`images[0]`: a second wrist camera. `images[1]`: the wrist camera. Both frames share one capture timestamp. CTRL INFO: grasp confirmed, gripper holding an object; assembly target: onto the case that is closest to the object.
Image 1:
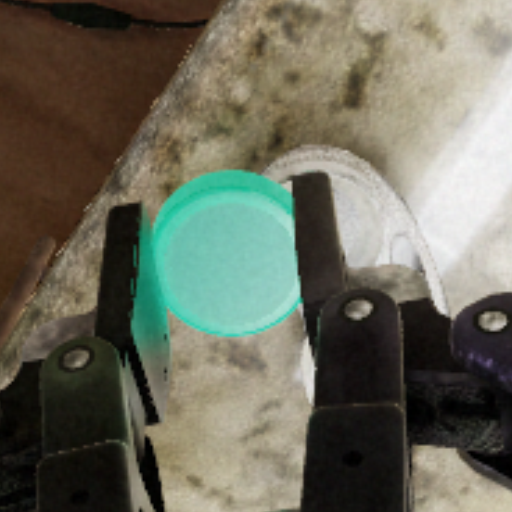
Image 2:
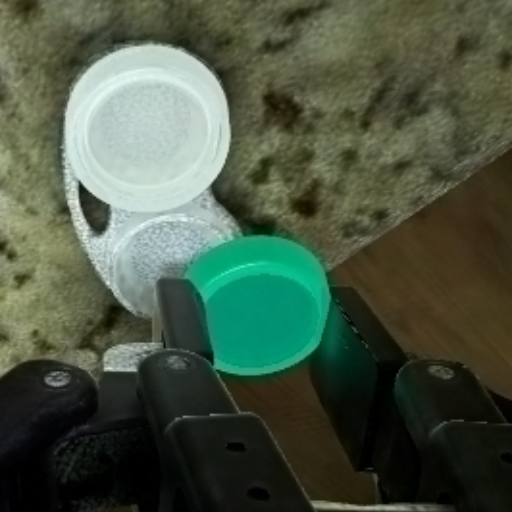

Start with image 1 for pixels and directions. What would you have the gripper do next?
Shift the object 16.7 mm to the right. Then slide it straight on.
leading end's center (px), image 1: (232, 247)
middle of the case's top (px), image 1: (318, 236)
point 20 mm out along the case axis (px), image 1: (325, 278)
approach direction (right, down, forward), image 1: [0.06, -0.32, 0.94]
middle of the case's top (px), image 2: (172, 272)
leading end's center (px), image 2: (251, 296)
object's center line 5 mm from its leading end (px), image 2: (255, 311)
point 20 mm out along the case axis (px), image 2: (179, 333)
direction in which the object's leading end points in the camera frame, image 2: [0.00, -0.62, 0.79]
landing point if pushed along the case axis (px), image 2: (248, 283)
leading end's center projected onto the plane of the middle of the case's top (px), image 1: (232, 238)
